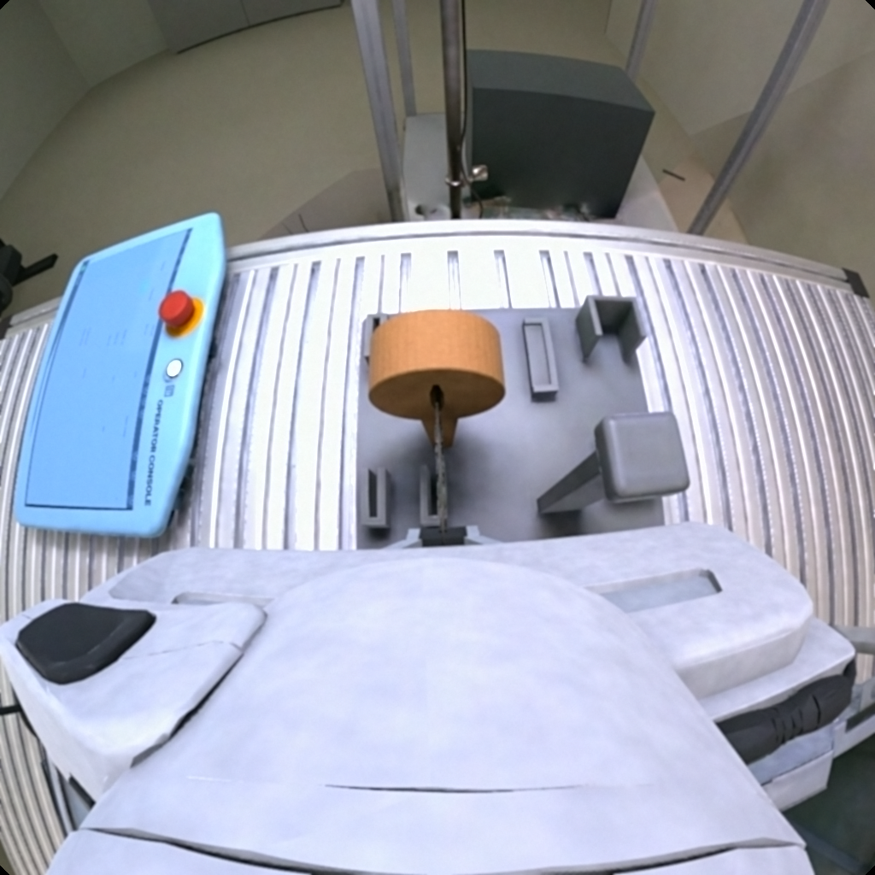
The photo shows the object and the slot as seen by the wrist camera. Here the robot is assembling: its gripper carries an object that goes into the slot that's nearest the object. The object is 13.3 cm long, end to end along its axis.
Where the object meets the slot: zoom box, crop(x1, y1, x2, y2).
crop(290, 350, 530, 590)
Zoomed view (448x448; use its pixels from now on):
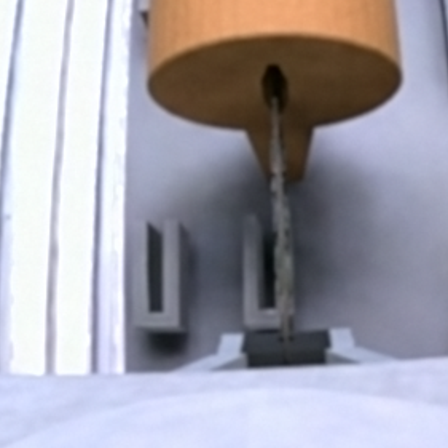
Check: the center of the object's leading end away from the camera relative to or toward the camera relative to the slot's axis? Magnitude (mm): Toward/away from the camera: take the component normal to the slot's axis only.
14.9 mm away
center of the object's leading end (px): (276, 118)
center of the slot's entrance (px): (275, 90)
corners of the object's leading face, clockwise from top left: (272, 97), (276, 97), (280, 135), (276, 135)
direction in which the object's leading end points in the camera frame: [-0.05, -0.96, 0.29]
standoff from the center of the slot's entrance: 1.7 mm
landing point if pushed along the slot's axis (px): (276, 111)
